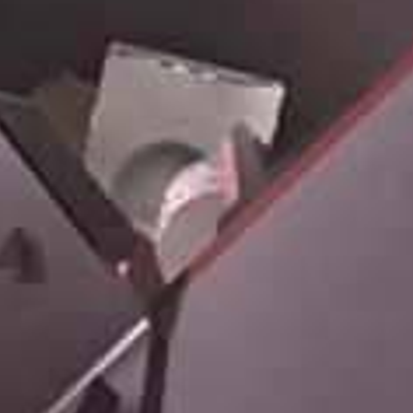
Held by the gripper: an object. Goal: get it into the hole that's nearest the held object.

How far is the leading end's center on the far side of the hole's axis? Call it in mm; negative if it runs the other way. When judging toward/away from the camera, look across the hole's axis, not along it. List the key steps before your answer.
Leading end at (218, 213), hole at (165, 192)
Gap along the axis ≈ 24.7 mm
Pushed straight in, it lands at (219, 181)
Its miss has a component of 18.9 px toward the camera
Scale that way ≈ 3.81 px/mm
Offset = 18.9 / 3.81 = 5.0 mm
Answer: -5.0

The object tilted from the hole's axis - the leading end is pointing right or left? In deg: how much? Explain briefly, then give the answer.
Leading end at (218, 213)
10 mm back along its center line: (219, 230)
If it were straight, that would be at (218, 229)
The difference has a component of 1.0 px right
At about 4.76 px/mm, that's 1.0 / 4.76 = 0.2 mm
Its back end leans asin(0.2 / 10) = 1° that way, so its leading end points left
Answer: 1 deg left
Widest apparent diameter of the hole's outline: 110 px
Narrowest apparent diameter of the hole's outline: 104 px
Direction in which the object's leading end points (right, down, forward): [-0.04, -0.14, 0.99]
